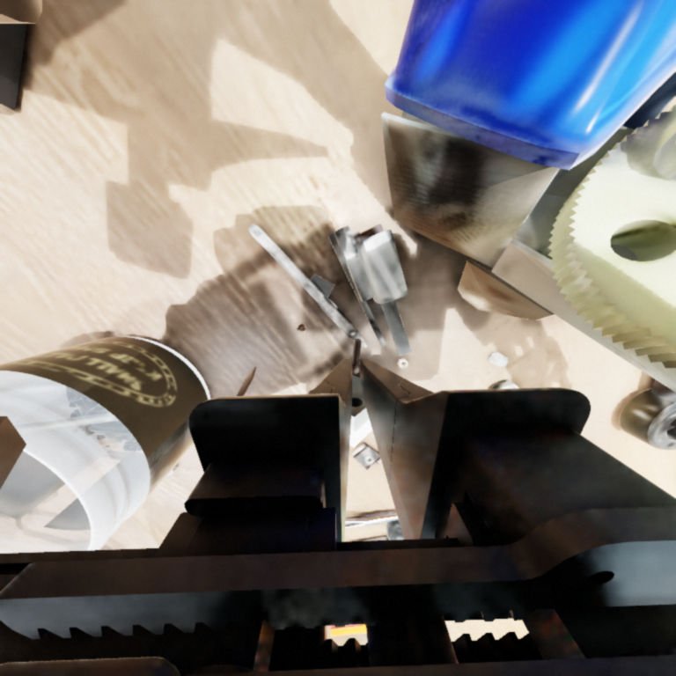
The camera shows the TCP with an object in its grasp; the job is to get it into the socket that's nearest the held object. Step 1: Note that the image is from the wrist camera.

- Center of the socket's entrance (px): (354, 402)
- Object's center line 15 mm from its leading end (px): (356, 348)
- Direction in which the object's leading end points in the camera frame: [-0.04, 0.86, 0.51]
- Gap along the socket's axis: 19.6 mm
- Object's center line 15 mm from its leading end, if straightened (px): (354, 345)
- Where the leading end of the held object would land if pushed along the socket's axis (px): (354, 400)
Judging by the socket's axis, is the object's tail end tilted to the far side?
No
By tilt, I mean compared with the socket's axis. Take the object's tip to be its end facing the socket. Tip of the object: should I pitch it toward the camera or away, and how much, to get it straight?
Toward, 14°
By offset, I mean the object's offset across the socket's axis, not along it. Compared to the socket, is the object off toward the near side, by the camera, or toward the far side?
Toward the far side, 1.8 mm.
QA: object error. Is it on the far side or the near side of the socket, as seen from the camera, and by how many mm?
Far side, 1.8 mm
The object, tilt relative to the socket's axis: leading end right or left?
Left
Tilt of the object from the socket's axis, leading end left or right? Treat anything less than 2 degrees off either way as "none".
Left
